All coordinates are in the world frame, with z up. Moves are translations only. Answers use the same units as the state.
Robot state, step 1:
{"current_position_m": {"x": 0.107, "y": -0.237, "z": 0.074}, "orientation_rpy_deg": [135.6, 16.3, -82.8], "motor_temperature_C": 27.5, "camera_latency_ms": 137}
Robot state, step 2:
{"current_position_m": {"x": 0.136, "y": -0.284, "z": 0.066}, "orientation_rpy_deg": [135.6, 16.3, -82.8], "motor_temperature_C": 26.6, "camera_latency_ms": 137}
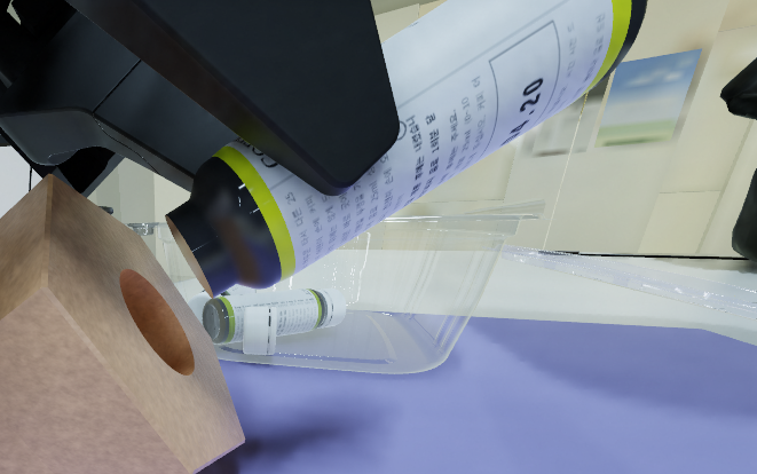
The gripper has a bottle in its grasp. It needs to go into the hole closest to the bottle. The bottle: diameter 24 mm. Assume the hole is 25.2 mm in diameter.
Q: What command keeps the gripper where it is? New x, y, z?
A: {"x": 0.136, "y": -0.284, "z": 0.066}
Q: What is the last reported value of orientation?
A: [135.6, 16.3, -82.8]
